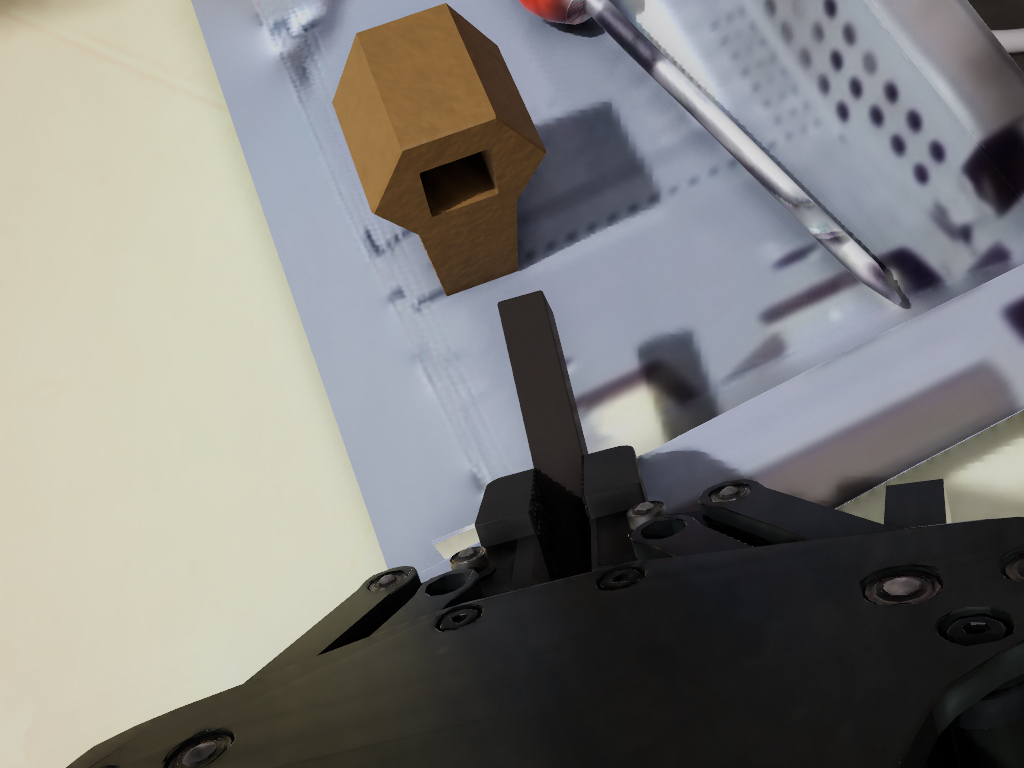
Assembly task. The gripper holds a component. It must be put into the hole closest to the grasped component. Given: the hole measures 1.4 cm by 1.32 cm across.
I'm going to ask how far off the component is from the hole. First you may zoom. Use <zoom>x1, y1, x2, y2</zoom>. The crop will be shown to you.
<zoom>250, 0, 760, 510</zoom>
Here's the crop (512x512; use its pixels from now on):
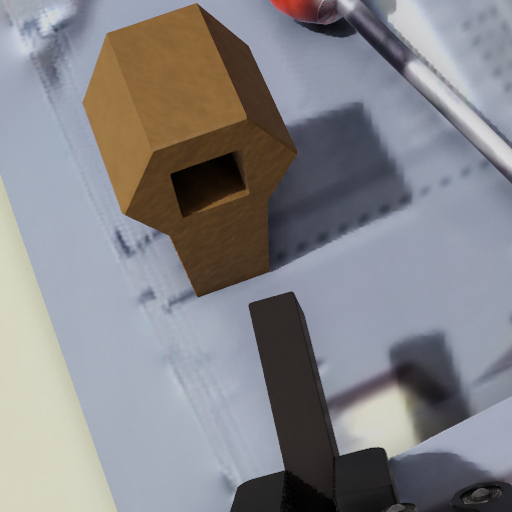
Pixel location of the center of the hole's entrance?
(211, 184)
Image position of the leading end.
(276, 307)
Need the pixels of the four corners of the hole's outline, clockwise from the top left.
(169, 173), (242, 148), (249, 194), (182, 218)
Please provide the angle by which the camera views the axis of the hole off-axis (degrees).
55
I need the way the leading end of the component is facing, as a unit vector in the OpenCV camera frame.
[-0.19, -0.90, 0.39]
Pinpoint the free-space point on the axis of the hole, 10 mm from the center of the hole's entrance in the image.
(229, 229)
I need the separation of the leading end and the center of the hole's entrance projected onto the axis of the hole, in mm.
28.7
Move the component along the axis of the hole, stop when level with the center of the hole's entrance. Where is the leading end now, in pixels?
(220, 172)
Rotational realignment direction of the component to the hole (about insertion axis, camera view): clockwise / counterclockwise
clockwise
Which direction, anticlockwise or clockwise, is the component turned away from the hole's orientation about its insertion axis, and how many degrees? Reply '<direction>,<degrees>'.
anticlockwise,10
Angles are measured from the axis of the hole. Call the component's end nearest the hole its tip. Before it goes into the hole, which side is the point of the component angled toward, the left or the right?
It's angled toward the right.
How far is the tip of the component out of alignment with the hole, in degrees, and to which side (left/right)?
9 degrees, right
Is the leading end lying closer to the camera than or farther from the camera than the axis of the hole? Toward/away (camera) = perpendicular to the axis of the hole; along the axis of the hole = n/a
Closer
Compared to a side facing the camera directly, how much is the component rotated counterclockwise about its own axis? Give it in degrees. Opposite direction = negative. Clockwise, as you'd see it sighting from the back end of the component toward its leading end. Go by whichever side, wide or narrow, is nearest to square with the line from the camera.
8
